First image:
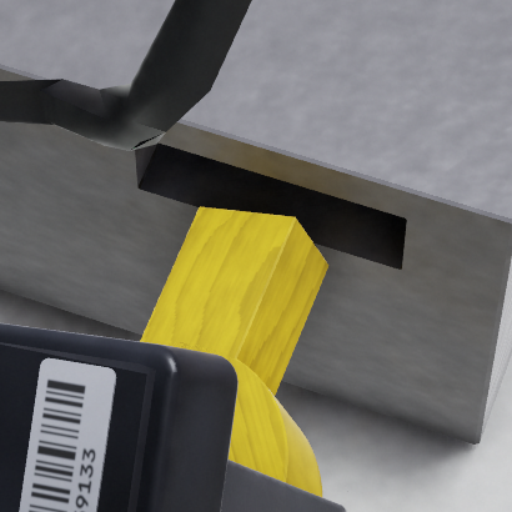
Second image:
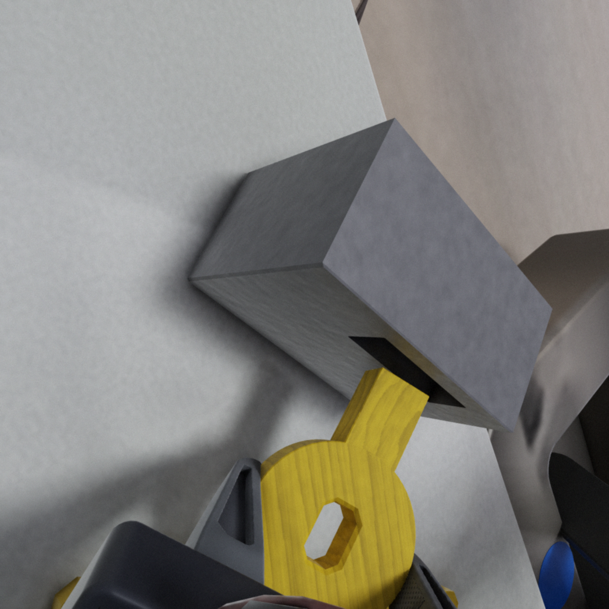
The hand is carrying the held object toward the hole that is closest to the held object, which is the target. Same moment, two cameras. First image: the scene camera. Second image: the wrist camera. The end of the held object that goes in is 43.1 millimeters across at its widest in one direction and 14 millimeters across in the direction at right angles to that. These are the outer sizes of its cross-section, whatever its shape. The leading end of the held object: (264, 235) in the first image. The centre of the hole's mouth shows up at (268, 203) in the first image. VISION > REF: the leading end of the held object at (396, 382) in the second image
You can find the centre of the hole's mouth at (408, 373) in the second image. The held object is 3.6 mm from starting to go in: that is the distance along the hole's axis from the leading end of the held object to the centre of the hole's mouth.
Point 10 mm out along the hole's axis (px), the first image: (246, 254)
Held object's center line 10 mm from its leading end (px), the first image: (241, 288)
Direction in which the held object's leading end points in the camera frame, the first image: [0.37, -0.85, 0.39]
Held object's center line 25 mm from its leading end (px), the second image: (362, 453)
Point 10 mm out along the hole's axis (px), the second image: (397, 401)
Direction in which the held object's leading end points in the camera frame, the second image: [0.47, -0.83, 0.30]
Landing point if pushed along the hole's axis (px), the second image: (400, 373)
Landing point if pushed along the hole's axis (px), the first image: (272, 217)
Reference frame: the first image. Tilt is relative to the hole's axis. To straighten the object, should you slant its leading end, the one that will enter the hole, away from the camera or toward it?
away
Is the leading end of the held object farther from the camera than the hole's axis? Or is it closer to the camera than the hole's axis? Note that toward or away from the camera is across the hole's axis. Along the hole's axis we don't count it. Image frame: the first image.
Farther
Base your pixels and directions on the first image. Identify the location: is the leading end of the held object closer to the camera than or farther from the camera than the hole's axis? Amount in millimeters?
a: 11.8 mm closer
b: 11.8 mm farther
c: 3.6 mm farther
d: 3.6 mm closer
c
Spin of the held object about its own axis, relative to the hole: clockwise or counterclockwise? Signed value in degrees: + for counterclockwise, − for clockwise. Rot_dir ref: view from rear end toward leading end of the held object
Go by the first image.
24
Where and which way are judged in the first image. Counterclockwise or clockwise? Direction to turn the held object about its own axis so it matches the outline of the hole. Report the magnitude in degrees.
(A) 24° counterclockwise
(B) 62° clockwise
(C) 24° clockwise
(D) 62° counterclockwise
C
